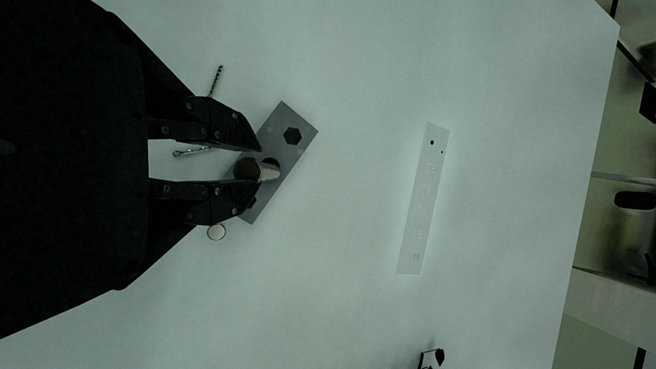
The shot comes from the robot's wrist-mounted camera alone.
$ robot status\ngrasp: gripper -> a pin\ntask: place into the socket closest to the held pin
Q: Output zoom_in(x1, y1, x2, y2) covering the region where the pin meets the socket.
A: zoom_in(230, 110, 330, 210)
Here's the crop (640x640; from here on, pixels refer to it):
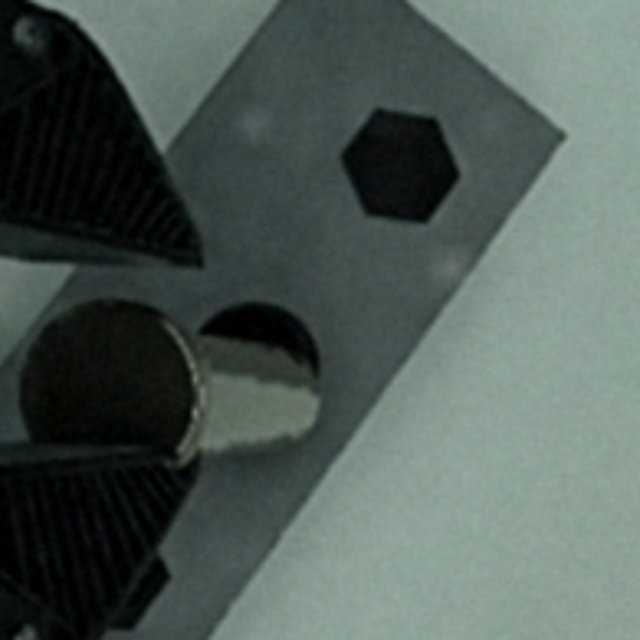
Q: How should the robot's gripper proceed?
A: Swing the pin's tail end 24° right, pivoting on its leading end. Shift the pin 5.9 mm up in the image. Then push it straight in.
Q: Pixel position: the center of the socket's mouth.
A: (256, 364)
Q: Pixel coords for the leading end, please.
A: (268, 396)
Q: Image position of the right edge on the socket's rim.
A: (320, 365)
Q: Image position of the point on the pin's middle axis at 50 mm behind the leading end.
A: (153, 395)
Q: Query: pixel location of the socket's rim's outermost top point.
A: (254, 301)
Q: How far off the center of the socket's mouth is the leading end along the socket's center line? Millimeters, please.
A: Can't tell exactly when looking along the axis: about 0 to 25 mm. A side view would help.
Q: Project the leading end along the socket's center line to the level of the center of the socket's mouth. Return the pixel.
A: (264, 395)
